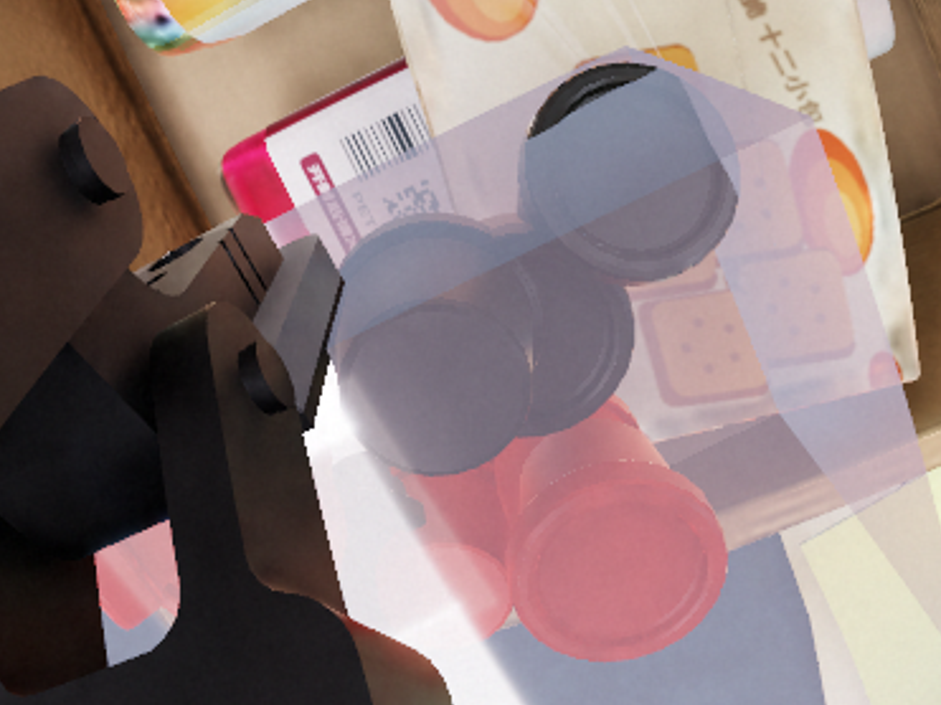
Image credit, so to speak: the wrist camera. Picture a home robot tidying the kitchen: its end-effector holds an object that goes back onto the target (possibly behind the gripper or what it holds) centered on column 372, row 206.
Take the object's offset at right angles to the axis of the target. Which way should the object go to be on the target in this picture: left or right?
left

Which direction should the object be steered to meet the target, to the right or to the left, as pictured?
It should be steered to the left.

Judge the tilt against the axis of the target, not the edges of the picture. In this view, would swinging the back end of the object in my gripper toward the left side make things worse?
No

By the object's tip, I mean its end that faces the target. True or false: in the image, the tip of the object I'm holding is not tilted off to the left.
False

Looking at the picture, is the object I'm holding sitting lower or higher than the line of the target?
lower

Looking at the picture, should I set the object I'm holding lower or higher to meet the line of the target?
higher
